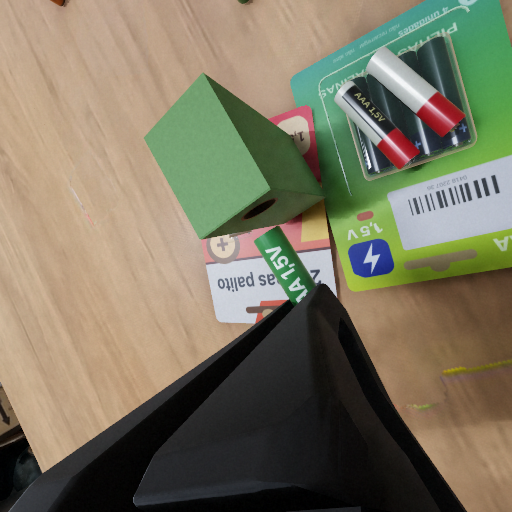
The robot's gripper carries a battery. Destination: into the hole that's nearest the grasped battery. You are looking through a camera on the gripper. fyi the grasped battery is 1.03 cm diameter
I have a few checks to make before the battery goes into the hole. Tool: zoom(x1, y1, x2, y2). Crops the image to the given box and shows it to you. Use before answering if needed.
zoom(200, 160, 350, 310)
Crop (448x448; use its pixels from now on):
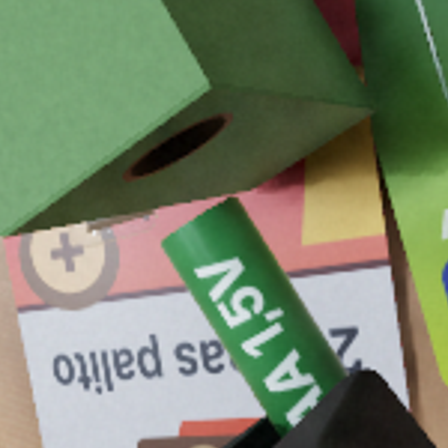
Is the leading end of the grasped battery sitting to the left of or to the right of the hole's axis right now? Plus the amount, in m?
Left, 0.0021 m
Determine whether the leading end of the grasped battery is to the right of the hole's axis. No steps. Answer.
No
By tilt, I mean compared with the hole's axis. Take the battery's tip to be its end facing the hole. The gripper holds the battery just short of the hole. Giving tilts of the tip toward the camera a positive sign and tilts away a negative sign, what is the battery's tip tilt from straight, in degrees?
+5°
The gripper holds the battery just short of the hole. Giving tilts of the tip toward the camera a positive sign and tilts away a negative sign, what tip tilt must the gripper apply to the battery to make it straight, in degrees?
-5°
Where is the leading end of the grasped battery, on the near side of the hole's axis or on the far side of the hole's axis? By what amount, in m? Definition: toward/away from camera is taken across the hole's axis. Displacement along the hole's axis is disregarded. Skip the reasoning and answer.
Far side, 0.0004 m
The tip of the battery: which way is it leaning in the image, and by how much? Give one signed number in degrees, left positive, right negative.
2°
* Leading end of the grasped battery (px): [196, 217]
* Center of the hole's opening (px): [178, 147]
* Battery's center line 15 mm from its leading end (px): [267, 330]
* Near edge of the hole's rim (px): [172, 137]
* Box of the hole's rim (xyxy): [130, 117, 226, 176]
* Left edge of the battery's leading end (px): [157, 242]
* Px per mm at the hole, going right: 8.9
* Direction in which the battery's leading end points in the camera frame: [-0.53, -0.85, -0.01]
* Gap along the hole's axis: 0.0078 m
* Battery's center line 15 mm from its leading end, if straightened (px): [263, 333]
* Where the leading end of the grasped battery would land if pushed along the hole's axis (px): [162, 158]
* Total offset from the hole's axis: 0.0022 m
